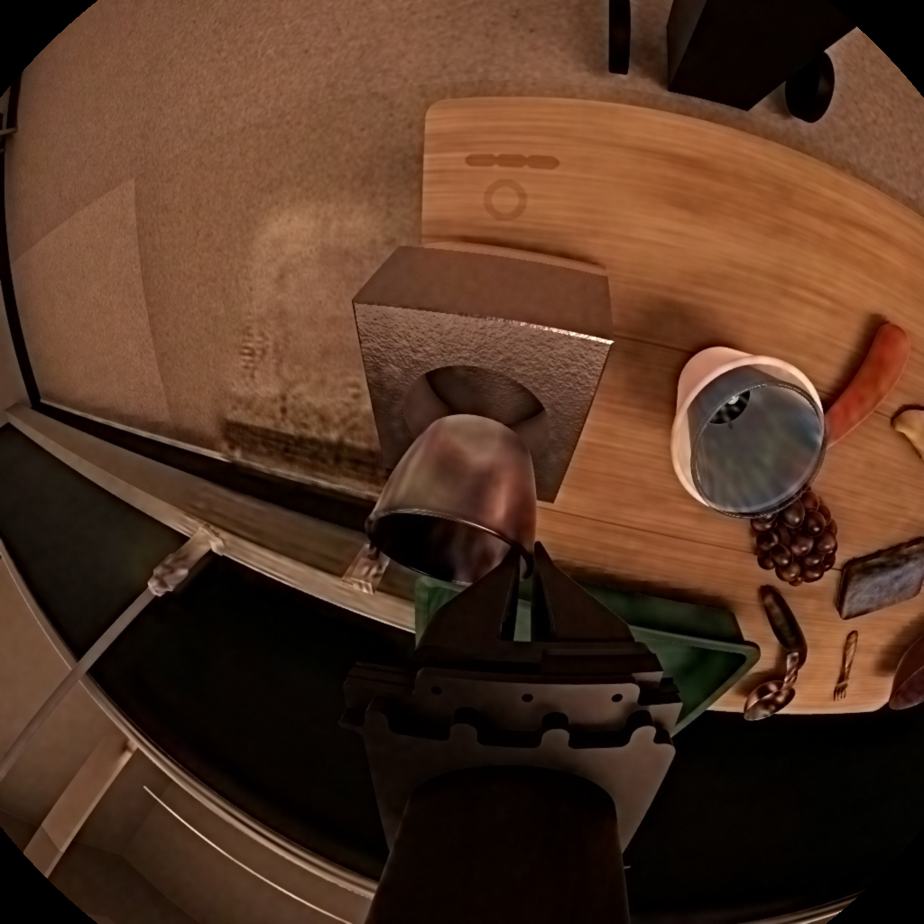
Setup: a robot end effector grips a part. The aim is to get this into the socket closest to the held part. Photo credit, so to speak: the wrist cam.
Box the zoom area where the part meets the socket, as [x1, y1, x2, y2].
[330, 190, 680, 540]
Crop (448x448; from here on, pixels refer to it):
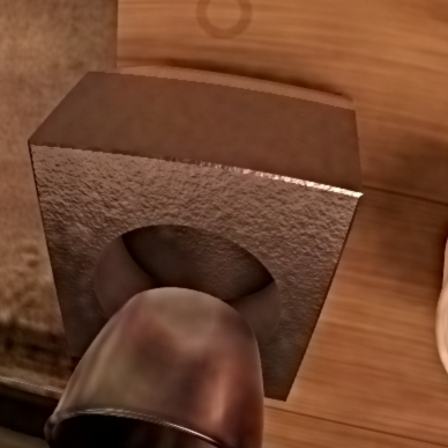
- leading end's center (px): (187, 331)
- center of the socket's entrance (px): (185, 300)
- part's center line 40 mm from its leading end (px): (162, 422)
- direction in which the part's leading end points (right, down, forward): [0.24, -0.79, 0.56]
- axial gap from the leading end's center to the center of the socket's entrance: 5.1 mm
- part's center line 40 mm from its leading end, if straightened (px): (162, 421)
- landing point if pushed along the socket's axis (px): (190, 321)
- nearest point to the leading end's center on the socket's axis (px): (182, 310)
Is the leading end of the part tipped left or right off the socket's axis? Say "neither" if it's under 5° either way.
neither
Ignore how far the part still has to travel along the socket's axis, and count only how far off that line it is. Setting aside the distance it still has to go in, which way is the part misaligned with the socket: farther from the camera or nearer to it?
Farther
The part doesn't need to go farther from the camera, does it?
No, it doesn't.
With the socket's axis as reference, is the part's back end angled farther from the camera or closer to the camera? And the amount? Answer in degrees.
farther, 1°
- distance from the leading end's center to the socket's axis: 12.1 mm
